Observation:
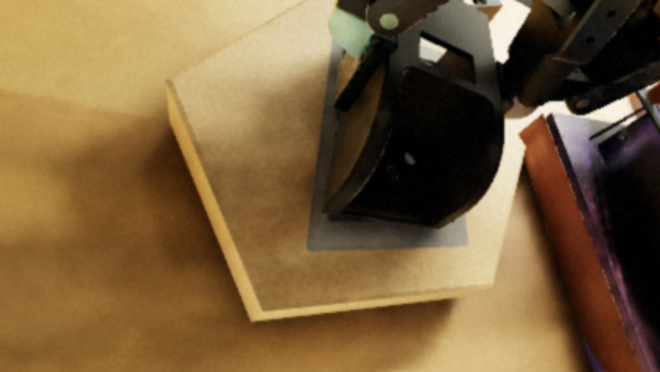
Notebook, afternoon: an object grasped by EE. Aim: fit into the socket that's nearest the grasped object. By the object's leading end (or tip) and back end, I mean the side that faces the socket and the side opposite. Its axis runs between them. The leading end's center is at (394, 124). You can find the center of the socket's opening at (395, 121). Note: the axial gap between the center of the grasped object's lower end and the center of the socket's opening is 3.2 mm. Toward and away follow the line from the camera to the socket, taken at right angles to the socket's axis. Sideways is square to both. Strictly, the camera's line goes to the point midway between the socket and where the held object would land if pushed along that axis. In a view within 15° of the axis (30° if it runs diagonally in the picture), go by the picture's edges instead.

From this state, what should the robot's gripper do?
Swing the object's back end 3° to the left and 3° toward the viewer, pivoting on its leading end. Twist it 5° anticlockwise, as seen from its back end. Move the object 4.1 mm away from the viewer. Then slide it straight in.
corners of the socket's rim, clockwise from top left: (344, 34), (437, 62), (455, 223), (326, 220)
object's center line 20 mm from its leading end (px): (418, 99)
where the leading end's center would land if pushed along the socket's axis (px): (391, 127)
